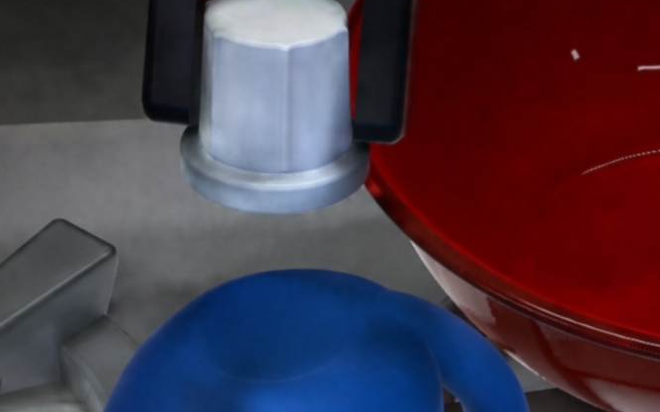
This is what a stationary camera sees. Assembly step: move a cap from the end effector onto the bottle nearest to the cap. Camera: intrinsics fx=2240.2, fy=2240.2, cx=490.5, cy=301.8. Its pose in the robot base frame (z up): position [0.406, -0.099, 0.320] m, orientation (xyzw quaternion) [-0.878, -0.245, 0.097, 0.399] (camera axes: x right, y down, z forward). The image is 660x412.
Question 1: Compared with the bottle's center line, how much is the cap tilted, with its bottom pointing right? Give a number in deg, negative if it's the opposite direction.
-3
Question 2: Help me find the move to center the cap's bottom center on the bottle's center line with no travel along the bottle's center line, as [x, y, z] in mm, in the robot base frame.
[2.0, -4.9, 0.0]
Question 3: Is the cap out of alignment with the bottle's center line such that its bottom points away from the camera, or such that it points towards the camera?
towards
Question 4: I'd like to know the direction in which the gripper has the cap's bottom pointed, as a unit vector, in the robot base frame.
[0.05, -0.15, -0.99]
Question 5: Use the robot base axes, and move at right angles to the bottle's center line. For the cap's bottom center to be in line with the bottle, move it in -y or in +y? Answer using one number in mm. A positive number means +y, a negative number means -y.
-4.9
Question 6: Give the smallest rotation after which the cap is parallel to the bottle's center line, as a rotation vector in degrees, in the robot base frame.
[8, 3, 0]
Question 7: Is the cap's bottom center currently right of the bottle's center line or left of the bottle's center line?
right
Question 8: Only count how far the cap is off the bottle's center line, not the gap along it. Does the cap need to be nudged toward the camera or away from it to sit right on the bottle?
Toward it
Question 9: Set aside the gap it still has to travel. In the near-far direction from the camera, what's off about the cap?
It's too far from the camera.
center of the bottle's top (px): [273, 325]
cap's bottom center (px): [275, 168]
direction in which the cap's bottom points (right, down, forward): [-0.05, 0.84, 0.54]
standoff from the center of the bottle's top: 24.7 mm
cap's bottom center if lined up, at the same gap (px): [266, 192]
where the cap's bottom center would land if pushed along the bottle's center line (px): [282, 301]
